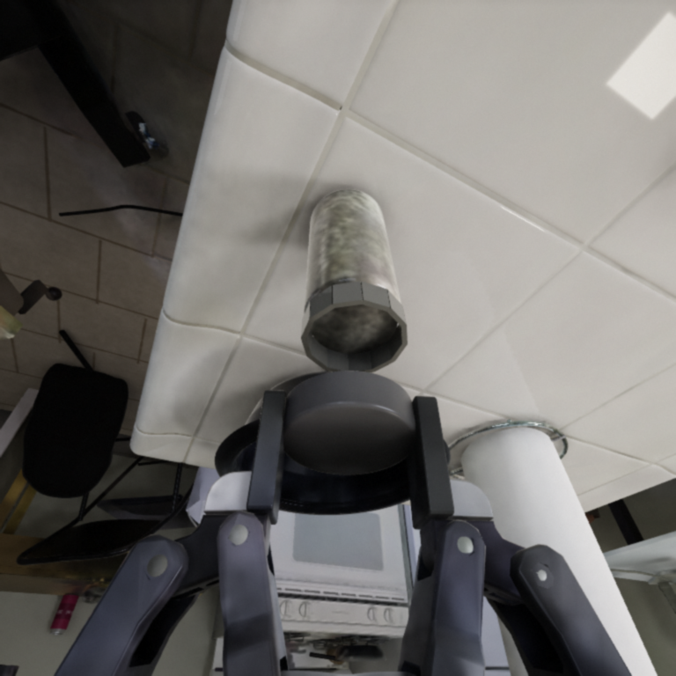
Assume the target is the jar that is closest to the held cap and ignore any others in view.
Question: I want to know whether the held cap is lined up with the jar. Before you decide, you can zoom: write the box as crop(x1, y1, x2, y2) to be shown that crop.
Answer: crop(220, 250, 480, 510)
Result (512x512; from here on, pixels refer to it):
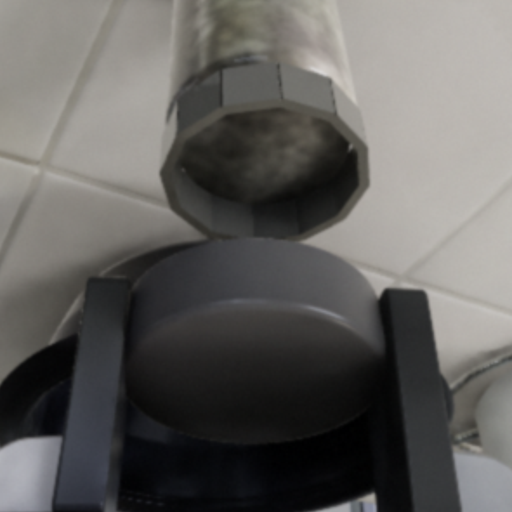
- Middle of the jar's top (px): (265, 180)
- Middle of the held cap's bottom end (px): (251, 318)
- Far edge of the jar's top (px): (268, 246)
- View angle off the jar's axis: 47 degrees
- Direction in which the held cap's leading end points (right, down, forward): [0.00, -0.71, 0.71]
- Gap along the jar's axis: 22.2 mm
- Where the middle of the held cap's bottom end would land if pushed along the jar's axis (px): (247, 223)

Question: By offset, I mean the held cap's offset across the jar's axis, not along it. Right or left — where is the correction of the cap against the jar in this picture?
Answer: Right

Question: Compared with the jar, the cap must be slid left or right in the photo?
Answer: Right

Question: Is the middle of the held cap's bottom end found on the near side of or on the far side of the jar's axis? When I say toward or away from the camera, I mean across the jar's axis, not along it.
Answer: Far side

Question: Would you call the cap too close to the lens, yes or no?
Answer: No

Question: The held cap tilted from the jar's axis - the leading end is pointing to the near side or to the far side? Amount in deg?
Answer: 1 degree to the far side

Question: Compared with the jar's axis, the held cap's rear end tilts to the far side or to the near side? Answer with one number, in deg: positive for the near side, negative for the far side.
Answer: 1
